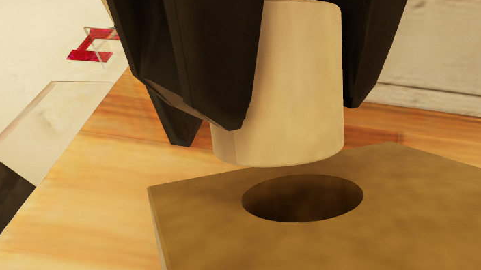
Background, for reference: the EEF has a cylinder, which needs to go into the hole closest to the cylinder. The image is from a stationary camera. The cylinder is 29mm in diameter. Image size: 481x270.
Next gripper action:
Move the cylinder 5 mm to the right and 5 mm away from the viewer. Then slide it straight in.
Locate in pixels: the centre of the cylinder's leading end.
[280, 149]
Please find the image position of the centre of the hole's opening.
[302, 194]
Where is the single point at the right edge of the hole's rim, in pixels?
[362, 190]
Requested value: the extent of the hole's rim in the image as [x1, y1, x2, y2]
[241, 174, 363, 222]
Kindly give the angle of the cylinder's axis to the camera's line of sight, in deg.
75°
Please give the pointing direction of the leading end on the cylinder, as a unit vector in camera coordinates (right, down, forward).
[0.04, 0.96, 0.26]
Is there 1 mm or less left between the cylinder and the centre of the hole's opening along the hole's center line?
no
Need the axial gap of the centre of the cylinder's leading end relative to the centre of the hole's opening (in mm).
14 mm
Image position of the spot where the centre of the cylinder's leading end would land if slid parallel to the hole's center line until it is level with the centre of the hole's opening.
[283, 203]
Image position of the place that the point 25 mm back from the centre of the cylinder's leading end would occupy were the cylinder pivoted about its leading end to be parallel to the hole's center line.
[273, 34]
